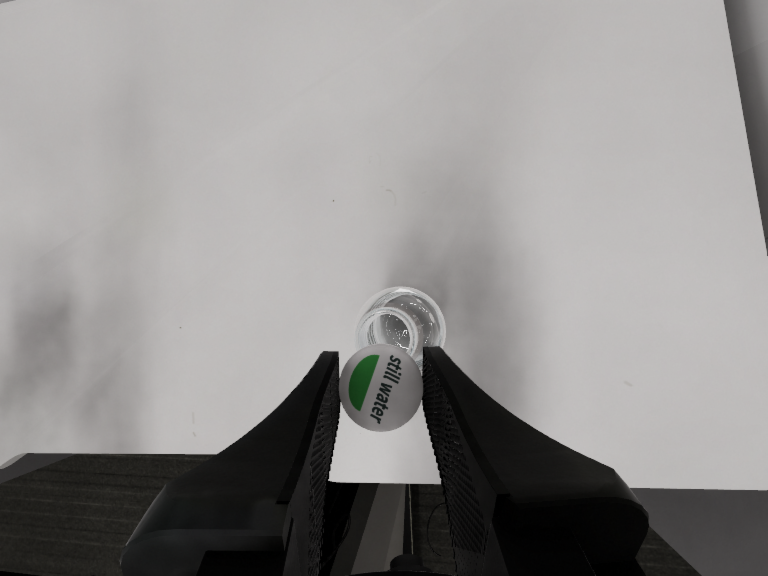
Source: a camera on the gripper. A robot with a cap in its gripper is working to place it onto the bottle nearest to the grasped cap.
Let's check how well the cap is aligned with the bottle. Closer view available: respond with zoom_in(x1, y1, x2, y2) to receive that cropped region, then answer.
zoom_in(260, 250, 500, 490)
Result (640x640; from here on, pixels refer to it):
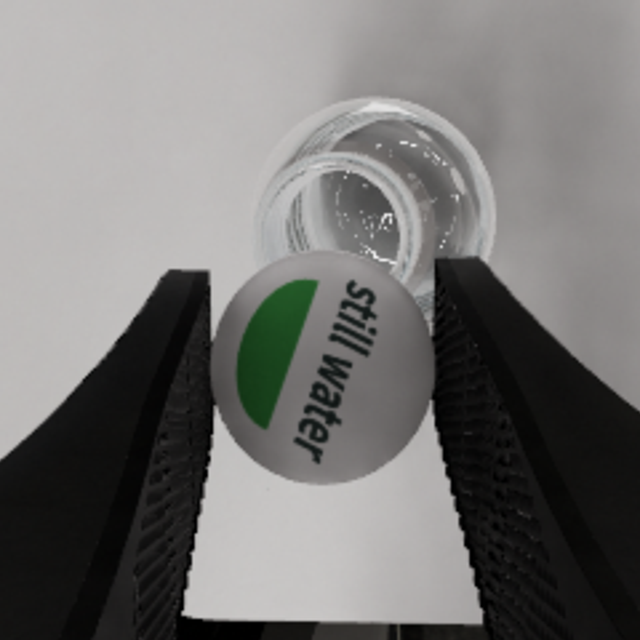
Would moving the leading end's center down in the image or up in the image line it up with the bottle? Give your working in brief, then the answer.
Leading end at [323, 355], bottle at [330, 237]
Gap along the axis ≈ 6.5 mm
Pushed straight on, it lands at [329, 347]
Its miss has a component of 110.0 px down in the image
Scale that way ≈ 6.46 px/mm
Offset = 110.0 / 6.46 = 17.0 mm
Answer: up
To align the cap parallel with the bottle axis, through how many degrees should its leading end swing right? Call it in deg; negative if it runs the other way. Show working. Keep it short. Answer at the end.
Leading end at [323, 355]
10 mm back along its center line: [322, 364]
If it were straight, that would be at [312, 371]
The difference has a component of 10.4 px right
At about 7.21 px/mm, that's 10.4 / 7.21 = 1.4 mm
Its rear end leans asin(1.4 / 10) = 8° that way, so its leading end points left
Answer: 8
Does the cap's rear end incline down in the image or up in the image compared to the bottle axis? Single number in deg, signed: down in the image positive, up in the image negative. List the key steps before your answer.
Leading end at [323, 355]
10 mm back along its center line: [322, 364]
If it were straight, that would be at [312, 371]
The difference has a component of 7.1 px up in the image
At about 7.47 px/mm, that's 7.1 / 7.47 = 1.0 mm
Its rear end leans asin(1.0 / 10) = 6° that way, so its leading end points down in the image
Answer: -6
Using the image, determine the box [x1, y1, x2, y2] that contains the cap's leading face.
[218, 249, 428, 467]
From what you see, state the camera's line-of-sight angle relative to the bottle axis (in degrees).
9°
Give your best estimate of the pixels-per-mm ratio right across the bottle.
6.3
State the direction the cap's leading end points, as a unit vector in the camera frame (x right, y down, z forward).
[-0.01, 0.18, 0.98]
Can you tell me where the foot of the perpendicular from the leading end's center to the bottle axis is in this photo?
[324, 240]
